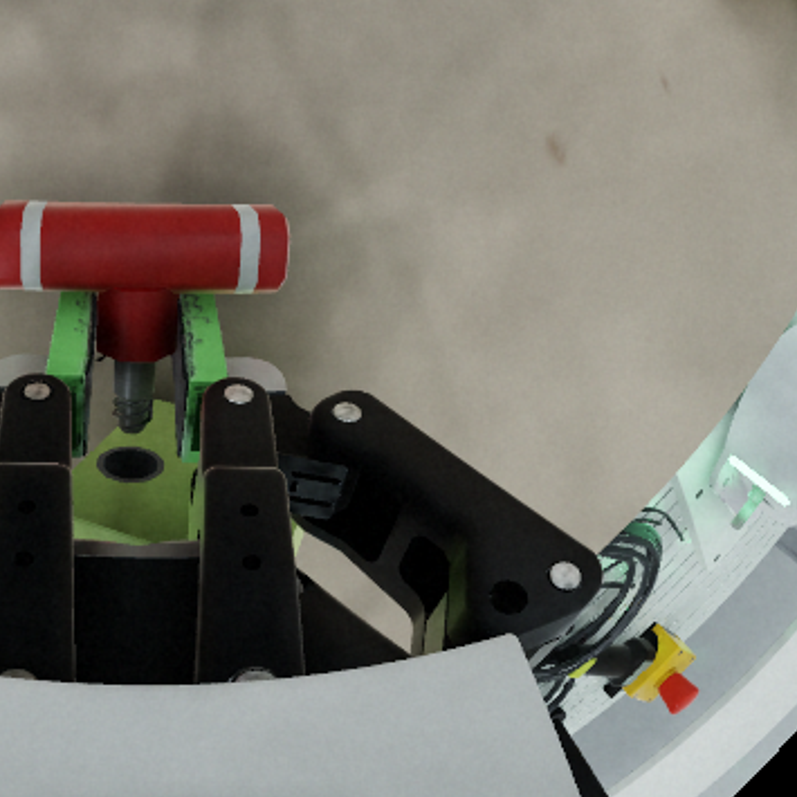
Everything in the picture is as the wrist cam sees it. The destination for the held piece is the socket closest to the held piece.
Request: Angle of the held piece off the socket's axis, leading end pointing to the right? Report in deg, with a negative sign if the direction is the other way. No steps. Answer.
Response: 1

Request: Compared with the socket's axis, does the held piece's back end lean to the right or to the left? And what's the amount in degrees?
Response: 1° left

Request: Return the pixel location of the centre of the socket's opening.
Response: x=130, y=463

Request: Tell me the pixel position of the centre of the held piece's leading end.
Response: x=132, y=429

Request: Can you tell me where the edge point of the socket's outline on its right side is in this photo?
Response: x=158, y=465

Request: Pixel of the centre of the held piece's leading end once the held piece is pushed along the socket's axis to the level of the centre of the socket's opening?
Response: x=130, y=459

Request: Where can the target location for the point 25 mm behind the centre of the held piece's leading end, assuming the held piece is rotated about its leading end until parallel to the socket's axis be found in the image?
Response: x=137, y=338
